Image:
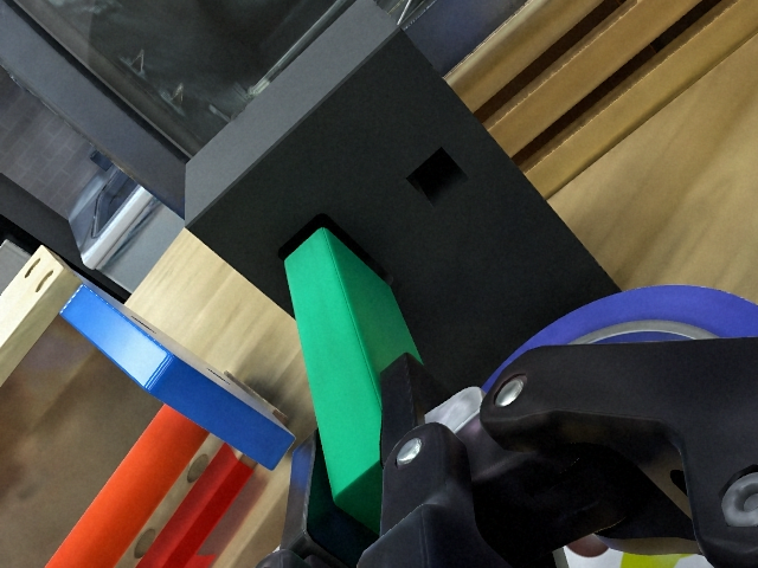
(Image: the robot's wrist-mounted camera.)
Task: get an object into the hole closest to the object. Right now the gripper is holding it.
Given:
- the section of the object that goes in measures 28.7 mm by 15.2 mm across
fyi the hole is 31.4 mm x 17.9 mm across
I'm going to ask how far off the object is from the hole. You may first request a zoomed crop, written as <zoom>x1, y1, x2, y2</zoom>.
<zoom>150, 150, 500, 500</zoom>
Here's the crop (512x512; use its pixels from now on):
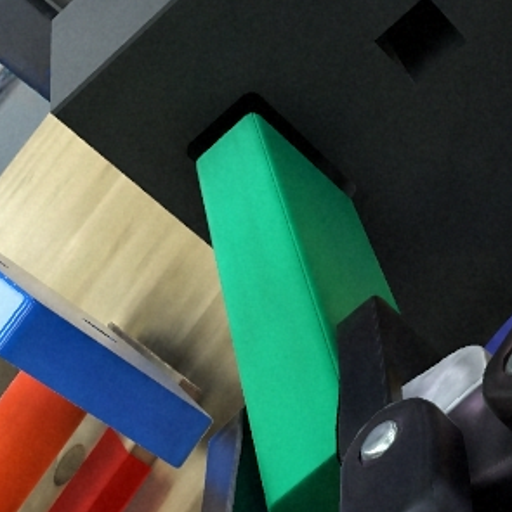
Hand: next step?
Shift the object 1.9 mm farther from the camera. Then guide it straight in.
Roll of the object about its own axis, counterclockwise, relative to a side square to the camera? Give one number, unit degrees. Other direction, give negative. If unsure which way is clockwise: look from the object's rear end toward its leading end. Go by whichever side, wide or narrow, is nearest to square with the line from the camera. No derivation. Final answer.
27
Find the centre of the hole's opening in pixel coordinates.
(272, 171)
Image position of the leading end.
(275, 184)
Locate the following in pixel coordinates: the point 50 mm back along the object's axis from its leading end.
(326, 341)
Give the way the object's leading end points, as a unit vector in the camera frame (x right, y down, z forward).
[-0.19, -0.47, 0.86]
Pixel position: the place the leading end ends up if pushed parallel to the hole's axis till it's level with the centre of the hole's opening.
(269, 163)
